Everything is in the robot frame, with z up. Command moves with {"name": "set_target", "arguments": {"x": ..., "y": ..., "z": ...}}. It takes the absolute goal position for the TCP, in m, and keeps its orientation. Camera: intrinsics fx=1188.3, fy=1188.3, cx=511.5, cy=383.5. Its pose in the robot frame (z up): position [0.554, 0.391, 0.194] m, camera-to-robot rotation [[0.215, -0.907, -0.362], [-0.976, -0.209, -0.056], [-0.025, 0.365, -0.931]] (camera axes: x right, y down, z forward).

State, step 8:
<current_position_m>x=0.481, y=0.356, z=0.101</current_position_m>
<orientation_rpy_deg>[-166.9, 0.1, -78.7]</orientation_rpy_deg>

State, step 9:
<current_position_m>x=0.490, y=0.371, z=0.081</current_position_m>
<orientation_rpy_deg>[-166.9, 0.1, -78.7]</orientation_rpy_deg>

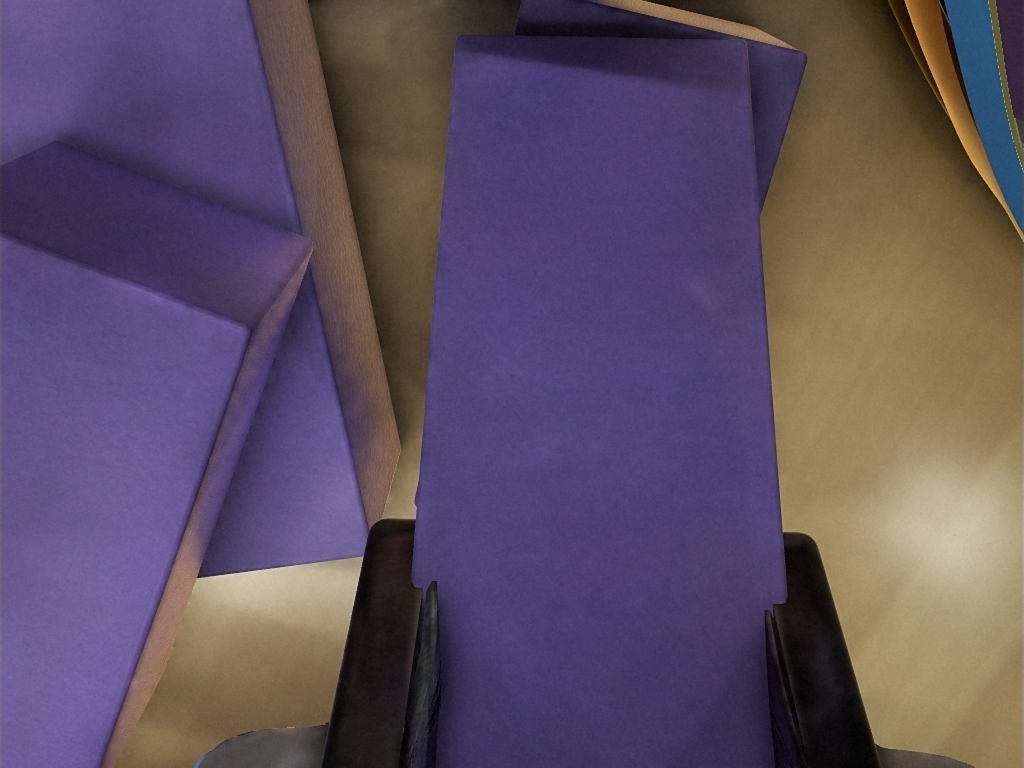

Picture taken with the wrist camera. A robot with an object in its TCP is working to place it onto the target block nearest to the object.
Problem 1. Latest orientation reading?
[-166.9, 0.1, -78.7]
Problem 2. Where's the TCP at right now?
x=0.490, y=0.371, z=0.081
